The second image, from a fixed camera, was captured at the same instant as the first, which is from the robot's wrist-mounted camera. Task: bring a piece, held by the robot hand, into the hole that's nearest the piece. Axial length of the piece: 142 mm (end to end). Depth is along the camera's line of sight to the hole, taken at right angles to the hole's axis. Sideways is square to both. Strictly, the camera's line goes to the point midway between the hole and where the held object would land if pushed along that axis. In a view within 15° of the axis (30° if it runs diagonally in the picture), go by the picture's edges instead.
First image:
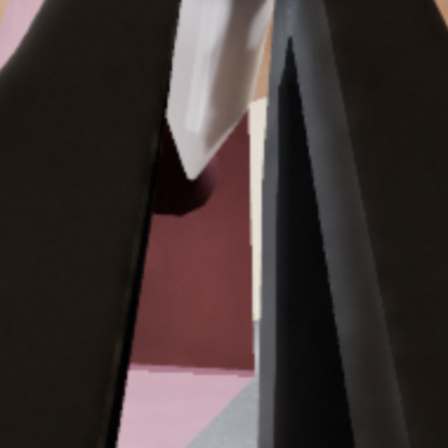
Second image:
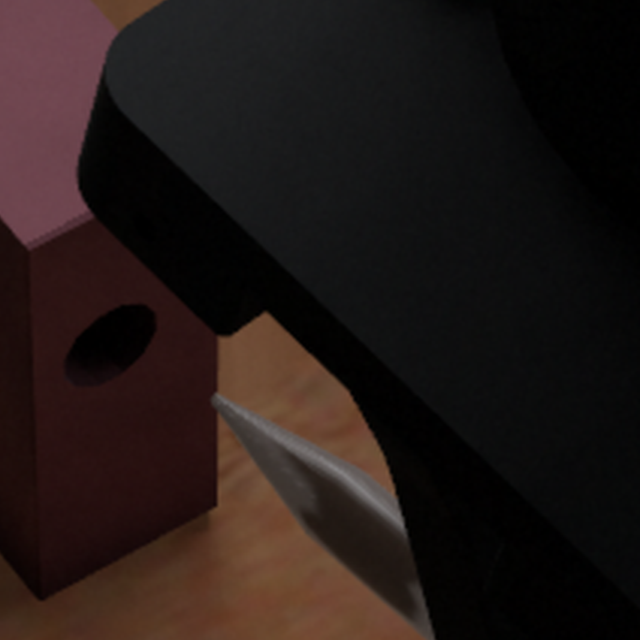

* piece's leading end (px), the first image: (192, 174)
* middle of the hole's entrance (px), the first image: (169, 166)
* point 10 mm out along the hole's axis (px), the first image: (194, 126)
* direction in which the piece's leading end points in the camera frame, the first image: [-0.13, 0.62, 0.77]
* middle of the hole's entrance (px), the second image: (110, 345)
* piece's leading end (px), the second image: (214, 397)
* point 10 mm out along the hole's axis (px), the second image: (169, 415)
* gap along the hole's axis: 15.1 mm
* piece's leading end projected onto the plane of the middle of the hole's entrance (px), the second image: (123, 291)
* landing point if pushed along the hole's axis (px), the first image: (152, 232)

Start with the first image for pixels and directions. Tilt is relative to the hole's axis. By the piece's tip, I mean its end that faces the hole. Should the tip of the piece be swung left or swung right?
It should be swung left.

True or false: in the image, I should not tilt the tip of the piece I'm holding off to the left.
False

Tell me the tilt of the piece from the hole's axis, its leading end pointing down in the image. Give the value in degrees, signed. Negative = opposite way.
4

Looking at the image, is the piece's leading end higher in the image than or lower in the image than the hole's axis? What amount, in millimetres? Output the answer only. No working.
lower, 7.2 mm

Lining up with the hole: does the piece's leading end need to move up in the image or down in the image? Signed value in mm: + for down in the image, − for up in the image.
-7.2
